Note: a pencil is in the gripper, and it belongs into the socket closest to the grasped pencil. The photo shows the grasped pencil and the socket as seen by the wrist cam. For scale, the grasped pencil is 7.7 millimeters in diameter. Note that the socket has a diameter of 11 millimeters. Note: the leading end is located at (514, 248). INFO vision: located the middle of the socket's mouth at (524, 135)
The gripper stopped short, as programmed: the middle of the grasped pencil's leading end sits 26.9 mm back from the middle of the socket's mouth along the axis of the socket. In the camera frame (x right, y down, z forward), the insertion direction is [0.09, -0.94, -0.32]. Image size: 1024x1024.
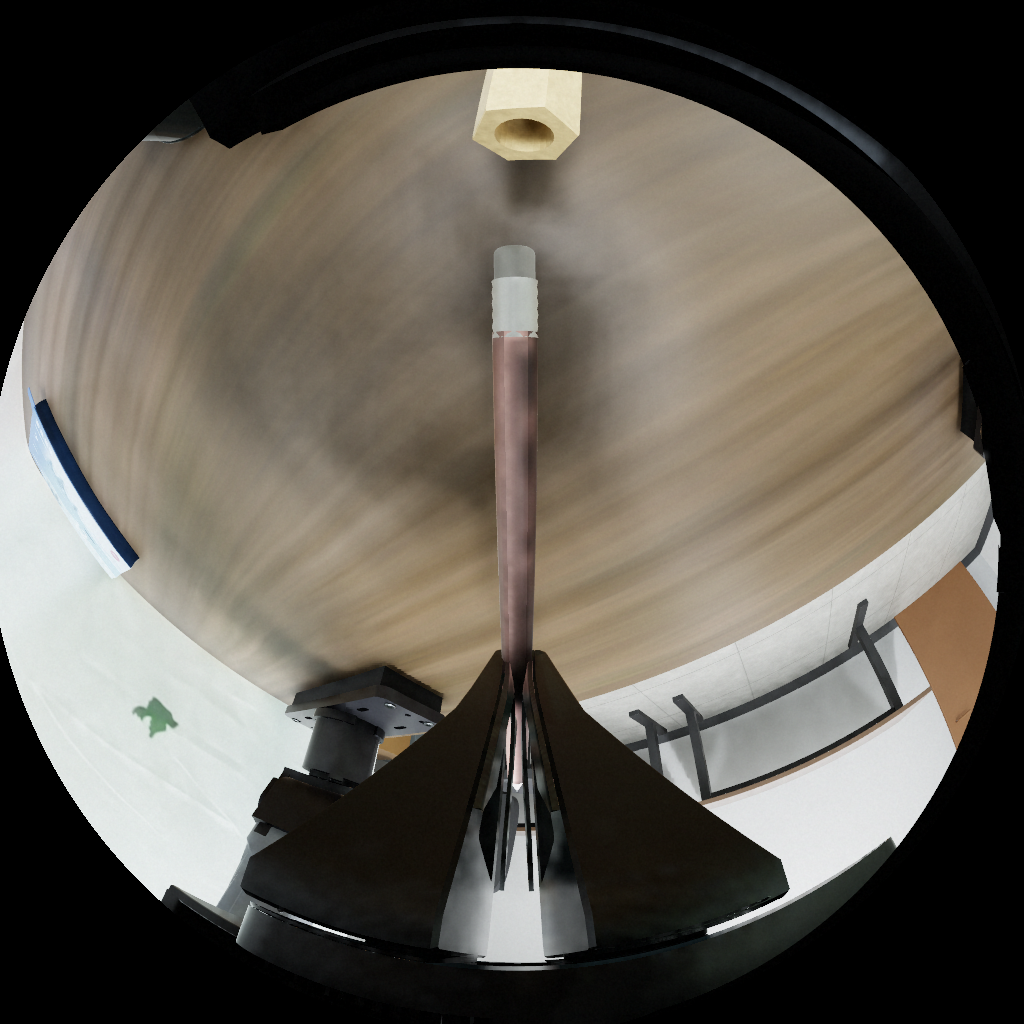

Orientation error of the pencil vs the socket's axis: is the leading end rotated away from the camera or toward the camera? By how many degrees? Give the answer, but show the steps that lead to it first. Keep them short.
If it were straight, the pencil would be seen about 67° from end-on
It's seen about 73° from end-on
Its tail end leans 73 - 67 = 6° away from the camera, so its leading end points toward the camera
Final answer: Toward, 6°

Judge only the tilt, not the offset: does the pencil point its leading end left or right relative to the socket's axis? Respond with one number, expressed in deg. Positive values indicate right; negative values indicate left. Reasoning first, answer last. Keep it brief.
Leading end at (514, 248)
50 mm back along its center line: (516, 520)
If it were straight, that would be at (489, 531)
The difference has a component of 27.6 px right
At about 5.35 px/mm, that's 27.6 / 5.35 = 5.2 mm
Its tail end leans asin(5.2 / 50) = 6° that way, so its leading end points left
Final answer: -6

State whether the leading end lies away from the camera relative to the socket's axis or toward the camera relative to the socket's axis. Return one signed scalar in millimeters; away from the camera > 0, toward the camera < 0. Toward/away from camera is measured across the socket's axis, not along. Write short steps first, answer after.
Leading end at (514, 248), socket at (524, 135)
Gap along the axis ≈ 26.9 mm
Pushed straight in, it lands at (527, 135)
Its miss has a component of 0.3 px toward the camera
Scale that way ≈ 2.97 px/mm
Offset = 0.3 / 2.97 = 0.1 mm
Final answer: -0.1
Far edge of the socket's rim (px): (522, 151)
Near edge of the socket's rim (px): (526, 118)
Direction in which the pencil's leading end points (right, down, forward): [-0.01, -0.91, -0.42]
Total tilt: 9°
